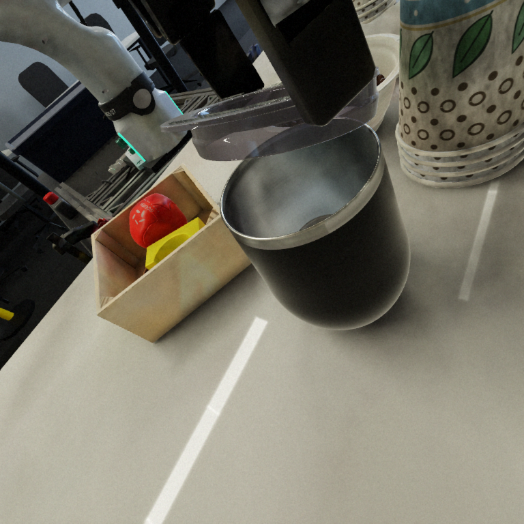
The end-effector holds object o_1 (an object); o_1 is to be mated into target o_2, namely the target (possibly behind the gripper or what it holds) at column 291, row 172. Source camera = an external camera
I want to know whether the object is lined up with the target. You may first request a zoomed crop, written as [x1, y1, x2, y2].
[140, 0, 440, 300]
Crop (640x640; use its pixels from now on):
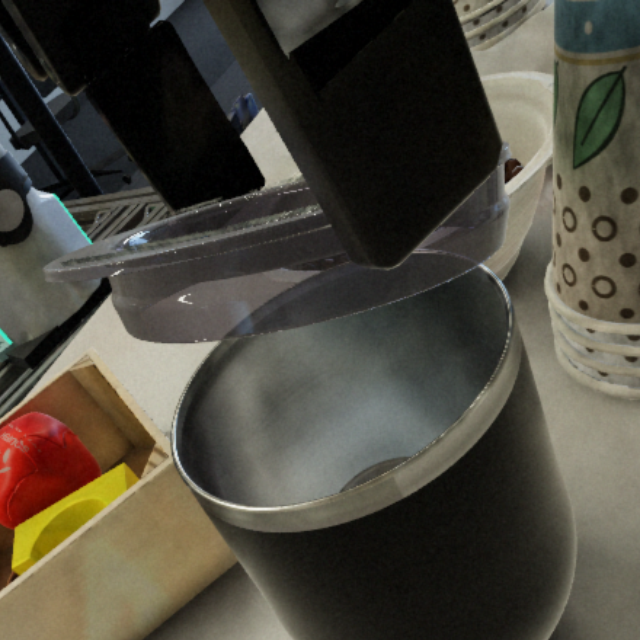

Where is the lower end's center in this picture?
[303, 280]

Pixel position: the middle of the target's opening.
[322, 367]

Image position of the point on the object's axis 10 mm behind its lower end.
[293, 225]

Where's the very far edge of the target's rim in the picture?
[288, 291]

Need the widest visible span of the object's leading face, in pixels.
387

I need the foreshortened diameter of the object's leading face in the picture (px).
77

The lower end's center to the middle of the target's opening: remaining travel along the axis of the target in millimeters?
19.4 mm

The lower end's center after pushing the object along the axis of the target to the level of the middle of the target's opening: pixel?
[338, 357]

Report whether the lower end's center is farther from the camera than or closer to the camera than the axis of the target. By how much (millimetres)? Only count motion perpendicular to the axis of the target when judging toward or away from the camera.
0.6 mm farther

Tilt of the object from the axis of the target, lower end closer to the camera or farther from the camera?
closer

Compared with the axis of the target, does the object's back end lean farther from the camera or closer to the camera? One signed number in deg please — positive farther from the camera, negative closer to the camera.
+16

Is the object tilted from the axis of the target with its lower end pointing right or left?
left

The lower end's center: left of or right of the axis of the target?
right

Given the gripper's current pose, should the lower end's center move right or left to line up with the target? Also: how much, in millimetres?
4.0 mm left
